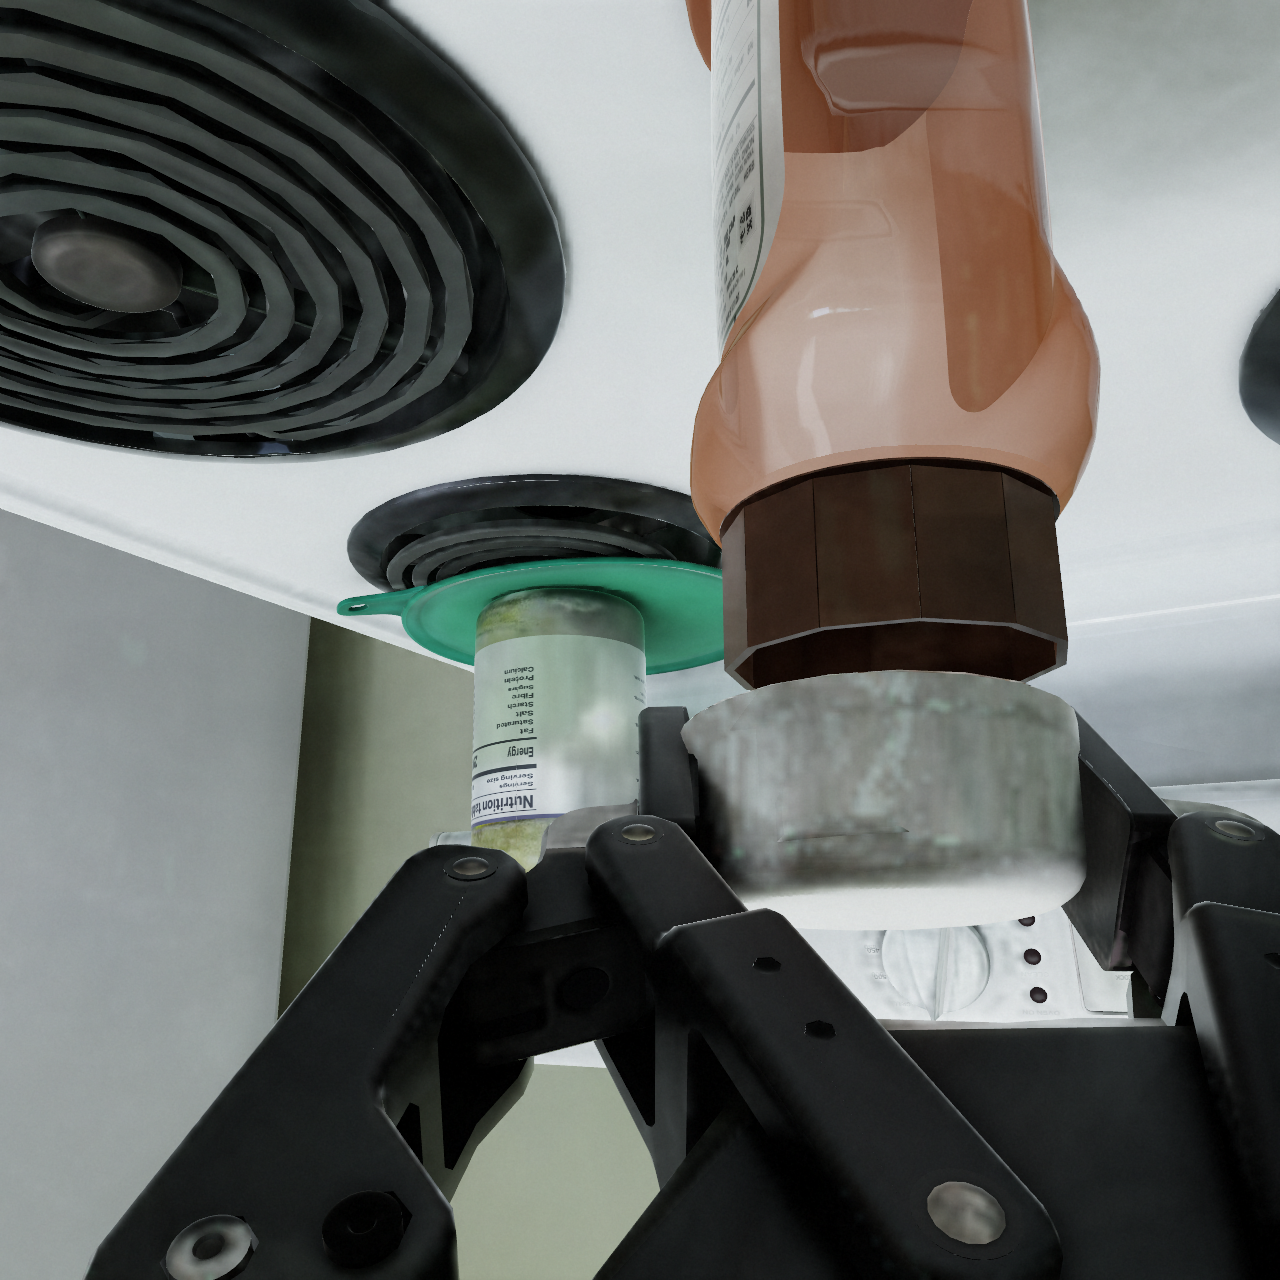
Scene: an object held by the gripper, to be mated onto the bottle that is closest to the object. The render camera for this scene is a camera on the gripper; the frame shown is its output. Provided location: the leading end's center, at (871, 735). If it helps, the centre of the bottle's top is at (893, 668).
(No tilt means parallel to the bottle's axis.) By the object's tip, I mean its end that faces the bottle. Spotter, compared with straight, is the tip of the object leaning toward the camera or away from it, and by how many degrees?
Away from the camera, 6°
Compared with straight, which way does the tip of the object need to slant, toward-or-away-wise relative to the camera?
Toward the camera
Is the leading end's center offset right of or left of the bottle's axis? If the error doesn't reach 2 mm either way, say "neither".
Left
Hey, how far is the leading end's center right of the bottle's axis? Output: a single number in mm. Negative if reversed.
-3.6
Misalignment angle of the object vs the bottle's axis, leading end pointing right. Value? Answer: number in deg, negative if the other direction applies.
-1
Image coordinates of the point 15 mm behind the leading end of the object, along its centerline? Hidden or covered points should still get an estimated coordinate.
(878, 841)
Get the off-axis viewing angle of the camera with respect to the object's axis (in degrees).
73
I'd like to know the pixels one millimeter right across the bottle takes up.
7.2
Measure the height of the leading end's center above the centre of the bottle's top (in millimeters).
9.5
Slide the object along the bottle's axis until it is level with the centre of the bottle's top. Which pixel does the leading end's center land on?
(867, 669)
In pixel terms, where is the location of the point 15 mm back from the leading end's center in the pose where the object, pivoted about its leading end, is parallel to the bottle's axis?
(876, 843)
